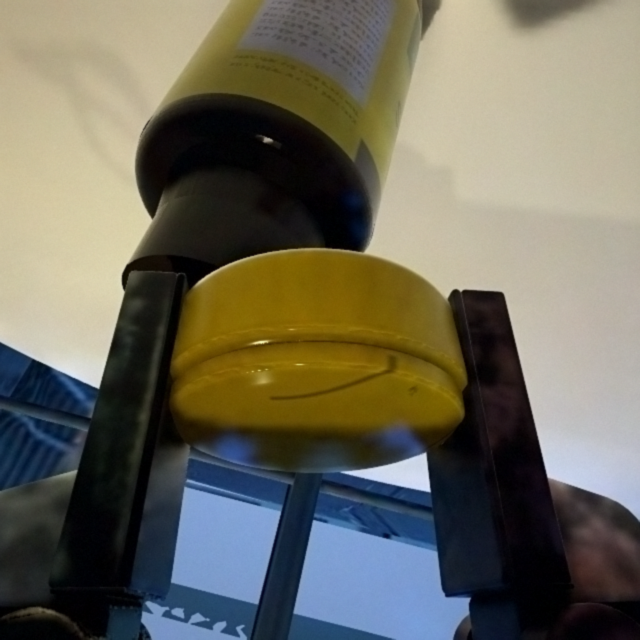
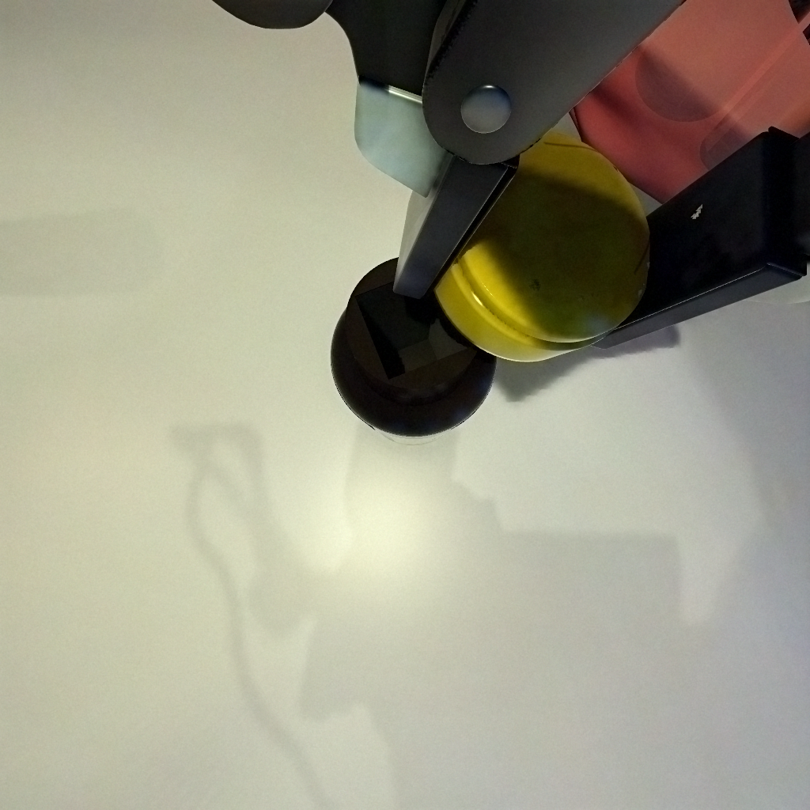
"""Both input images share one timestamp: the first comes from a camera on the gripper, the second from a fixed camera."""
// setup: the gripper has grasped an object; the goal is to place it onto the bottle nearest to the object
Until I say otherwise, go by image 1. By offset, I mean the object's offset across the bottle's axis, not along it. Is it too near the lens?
Yes
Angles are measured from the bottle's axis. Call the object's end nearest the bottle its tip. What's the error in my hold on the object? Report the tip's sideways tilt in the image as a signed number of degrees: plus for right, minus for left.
-13.0°
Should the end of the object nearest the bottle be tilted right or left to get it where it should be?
right
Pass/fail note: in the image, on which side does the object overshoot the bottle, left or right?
Right
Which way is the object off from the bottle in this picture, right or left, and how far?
Right, 17.4 mm
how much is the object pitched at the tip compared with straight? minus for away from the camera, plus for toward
-4.0°
